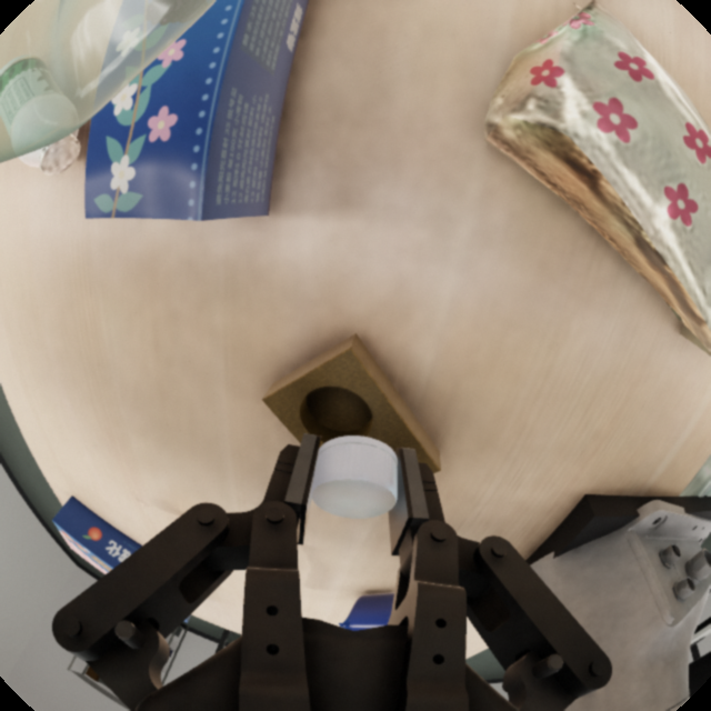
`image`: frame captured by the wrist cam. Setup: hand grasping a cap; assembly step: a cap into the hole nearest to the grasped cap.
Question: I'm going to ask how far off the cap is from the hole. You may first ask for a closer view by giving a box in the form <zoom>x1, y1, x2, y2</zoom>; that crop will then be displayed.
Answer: <zoom>280, 320, 510, 550</zoom>
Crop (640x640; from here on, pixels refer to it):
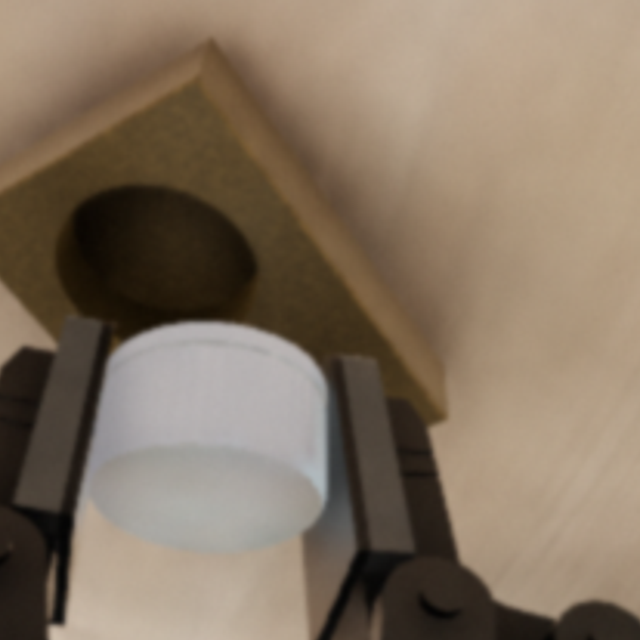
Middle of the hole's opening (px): (154, 272)
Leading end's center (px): (213, 391)
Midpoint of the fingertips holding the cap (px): (209, 417)
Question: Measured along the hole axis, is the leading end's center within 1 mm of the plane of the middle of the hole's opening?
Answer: No
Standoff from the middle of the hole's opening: 23 mm
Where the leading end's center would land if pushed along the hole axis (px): (235, 289)
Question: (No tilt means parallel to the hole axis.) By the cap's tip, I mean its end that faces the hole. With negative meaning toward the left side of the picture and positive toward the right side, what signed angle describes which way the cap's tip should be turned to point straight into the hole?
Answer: +6°
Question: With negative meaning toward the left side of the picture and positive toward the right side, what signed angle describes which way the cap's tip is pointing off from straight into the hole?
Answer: -6°
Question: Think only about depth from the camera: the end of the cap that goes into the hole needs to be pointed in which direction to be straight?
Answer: Away from the camera
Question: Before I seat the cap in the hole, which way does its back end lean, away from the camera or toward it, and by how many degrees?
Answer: Away from the camera, by 9 degrees.
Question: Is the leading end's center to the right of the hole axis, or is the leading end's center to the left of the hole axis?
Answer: Right
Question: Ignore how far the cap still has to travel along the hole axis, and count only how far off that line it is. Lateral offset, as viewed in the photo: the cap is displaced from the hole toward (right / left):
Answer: Right
